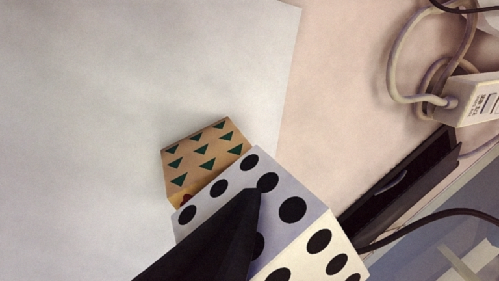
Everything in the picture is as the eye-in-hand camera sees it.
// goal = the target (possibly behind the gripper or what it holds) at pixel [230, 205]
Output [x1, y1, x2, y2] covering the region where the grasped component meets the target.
[110, 50, 340, 280]
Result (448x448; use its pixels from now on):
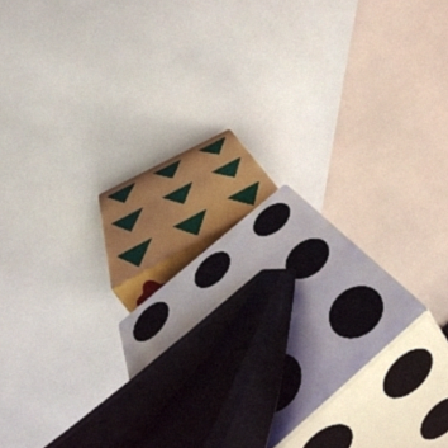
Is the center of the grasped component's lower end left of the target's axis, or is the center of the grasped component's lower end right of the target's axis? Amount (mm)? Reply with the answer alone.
Right, 5.5 mm
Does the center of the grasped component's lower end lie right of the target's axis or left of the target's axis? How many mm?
Right, 5.5 mm
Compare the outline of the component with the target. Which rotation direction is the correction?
Clockwise
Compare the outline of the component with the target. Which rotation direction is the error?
Counterclockwise
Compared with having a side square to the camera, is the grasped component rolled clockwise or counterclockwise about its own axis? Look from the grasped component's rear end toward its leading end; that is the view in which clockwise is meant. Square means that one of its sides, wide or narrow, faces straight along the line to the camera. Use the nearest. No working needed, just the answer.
Counterclockwise
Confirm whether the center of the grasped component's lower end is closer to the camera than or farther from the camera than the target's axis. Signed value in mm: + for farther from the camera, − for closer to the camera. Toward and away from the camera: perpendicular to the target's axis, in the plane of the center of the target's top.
-7.3
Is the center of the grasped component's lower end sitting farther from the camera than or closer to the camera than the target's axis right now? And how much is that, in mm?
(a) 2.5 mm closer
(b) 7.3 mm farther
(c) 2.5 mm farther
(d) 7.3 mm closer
d
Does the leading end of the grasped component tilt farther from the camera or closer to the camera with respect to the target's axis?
Farther
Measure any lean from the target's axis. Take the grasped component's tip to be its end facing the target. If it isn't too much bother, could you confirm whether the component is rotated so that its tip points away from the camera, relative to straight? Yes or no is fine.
Yes
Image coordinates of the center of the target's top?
[235, 302]
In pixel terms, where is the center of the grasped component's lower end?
[258, 308]
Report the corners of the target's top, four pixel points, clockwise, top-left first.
[109, 290], [285, 195], [331, 312], [191, 394]
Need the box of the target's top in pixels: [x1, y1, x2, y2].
[109, 195, 331, 394]
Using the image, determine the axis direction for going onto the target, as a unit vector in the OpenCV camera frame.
[-0.37, -0.44, 0.82]
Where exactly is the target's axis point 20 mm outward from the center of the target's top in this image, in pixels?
[256, 347]
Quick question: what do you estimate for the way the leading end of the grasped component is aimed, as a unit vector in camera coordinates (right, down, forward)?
[-0.40, -0.36, 0.84]
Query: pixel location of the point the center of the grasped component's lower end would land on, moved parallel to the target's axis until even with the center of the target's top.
[243, 279]
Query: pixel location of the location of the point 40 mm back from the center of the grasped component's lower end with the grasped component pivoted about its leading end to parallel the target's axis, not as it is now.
[318, 426]
